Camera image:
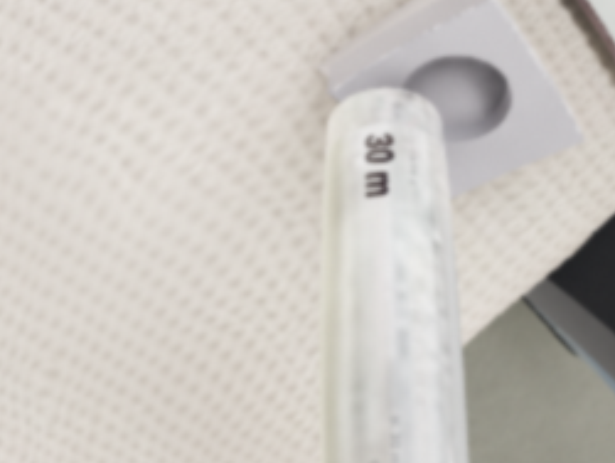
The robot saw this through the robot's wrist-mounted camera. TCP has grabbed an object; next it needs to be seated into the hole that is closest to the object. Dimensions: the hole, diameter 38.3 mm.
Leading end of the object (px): [384, 123]
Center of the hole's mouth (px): [455, 100]
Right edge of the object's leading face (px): [440, 119]
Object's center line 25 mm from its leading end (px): [385, 177]
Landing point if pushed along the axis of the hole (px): [383, 108]

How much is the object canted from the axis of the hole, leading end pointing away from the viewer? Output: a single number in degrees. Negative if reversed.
-12

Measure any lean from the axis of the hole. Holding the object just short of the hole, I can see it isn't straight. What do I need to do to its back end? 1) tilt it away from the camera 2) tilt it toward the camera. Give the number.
2

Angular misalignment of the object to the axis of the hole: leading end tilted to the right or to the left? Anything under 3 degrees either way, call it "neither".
neither

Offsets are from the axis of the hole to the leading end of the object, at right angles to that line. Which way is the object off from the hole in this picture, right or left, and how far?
Left, 24 mm

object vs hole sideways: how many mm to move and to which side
24 mm, right
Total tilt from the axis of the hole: 12 degrees
